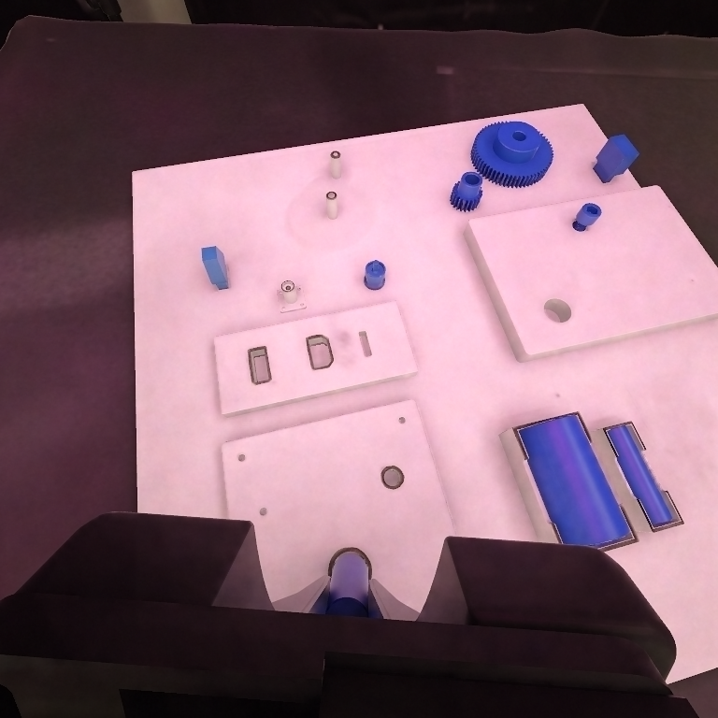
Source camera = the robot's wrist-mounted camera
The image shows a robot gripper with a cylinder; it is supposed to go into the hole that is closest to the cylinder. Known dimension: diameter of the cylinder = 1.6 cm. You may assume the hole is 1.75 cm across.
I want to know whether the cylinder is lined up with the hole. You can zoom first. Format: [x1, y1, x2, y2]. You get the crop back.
[290, 510, 420, 640]
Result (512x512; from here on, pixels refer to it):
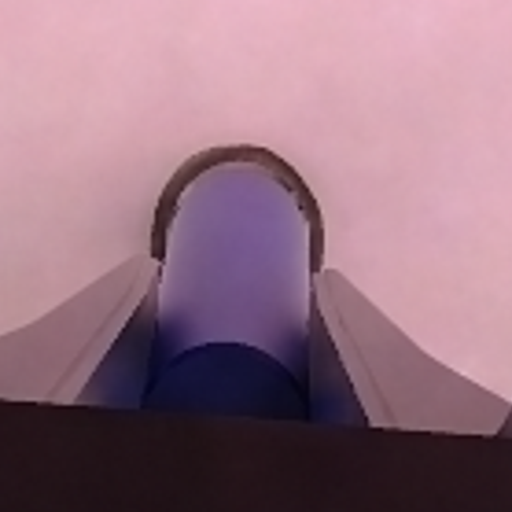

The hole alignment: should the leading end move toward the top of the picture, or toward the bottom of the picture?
Down

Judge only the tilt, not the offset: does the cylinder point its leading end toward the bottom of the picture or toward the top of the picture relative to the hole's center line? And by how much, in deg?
10° up

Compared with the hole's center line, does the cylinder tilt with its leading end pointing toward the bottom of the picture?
No
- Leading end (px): x=238, y=242
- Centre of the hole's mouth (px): x=238, y=241
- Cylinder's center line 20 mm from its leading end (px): x=233, y=311
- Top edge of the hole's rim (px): x=238, y=160
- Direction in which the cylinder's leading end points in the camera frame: [0.00, 0.21, 0.98]
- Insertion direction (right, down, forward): [-0.02, 0.37, 0.93]

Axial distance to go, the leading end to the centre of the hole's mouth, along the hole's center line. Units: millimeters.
Unclear when looking along the axis: roughly 7 to 29 mm. A look from the side would help.
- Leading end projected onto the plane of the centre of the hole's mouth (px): x=239, y=226
